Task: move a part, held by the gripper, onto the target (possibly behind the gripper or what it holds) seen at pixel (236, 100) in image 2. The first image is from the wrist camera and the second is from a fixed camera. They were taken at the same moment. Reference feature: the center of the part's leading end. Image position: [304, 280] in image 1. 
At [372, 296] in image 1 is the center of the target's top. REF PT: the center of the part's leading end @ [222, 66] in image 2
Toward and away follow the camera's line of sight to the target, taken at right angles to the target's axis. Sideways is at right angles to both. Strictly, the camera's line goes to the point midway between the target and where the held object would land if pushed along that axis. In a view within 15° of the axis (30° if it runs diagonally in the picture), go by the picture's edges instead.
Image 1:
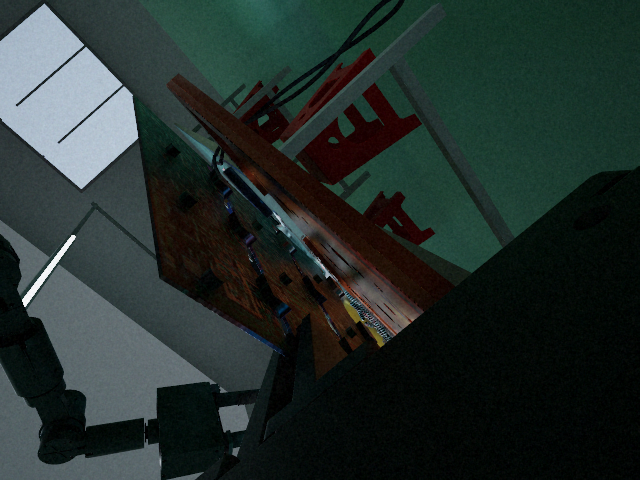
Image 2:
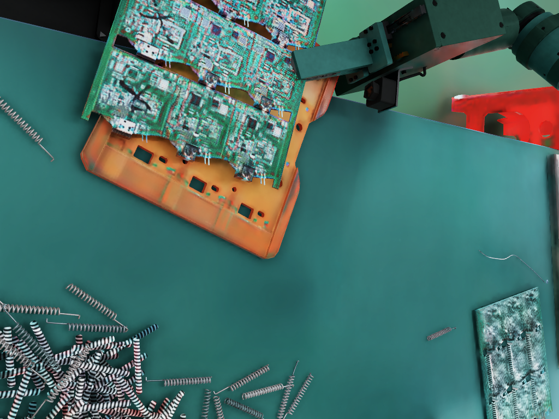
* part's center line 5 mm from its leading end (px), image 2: [224, 64]
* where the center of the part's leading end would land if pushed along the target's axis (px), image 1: [330, 255]
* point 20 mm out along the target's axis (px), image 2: [248, 94]

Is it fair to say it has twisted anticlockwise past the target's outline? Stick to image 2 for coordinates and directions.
Yes
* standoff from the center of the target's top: 18.7 mm

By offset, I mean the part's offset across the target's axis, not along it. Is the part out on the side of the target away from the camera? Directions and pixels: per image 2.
No

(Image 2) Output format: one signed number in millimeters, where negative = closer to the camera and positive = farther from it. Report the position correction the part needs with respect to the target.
8.6

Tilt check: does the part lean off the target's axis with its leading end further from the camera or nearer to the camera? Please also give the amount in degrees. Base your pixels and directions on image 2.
further, 7.8°
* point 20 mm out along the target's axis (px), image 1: [342, 325]

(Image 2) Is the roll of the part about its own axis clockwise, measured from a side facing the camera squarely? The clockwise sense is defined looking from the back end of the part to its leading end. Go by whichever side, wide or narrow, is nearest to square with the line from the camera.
no

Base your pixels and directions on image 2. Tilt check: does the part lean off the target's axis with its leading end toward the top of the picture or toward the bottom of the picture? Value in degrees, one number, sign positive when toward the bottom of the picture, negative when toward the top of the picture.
4.1
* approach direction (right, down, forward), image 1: [0.72, -0.69, 0.07]

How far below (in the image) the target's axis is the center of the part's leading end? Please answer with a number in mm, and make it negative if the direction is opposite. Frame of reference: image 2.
-29.6

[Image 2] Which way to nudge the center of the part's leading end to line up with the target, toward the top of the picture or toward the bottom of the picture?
down
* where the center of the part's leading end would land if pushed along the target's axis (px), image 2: [211, 73]

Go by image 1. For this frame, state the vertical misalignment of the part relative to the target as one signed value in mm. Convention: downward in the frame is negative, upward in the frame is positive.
+28.8 mm

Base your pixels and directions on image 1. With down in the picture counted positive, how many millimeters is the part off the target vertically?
-28.8 mm

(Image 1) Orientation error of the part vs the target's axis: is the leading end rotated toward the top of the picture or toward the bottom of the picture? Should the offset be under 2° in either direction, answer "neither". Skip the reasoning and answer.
down

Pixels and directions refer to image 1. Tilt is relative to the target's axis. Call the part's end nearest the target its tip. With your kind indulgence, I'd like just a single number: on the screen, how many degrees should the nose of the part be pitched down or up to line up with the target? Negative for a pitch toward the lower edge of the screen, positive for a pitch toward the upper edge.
+3.4°

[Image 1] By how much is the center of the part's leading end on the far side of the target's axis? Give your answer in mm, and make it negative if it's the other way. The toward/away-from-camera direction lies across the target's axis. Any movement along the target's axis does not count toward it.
10.9

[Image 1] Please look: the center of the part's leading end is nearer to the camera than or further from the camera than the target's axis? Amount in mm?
further, 10.9 mm
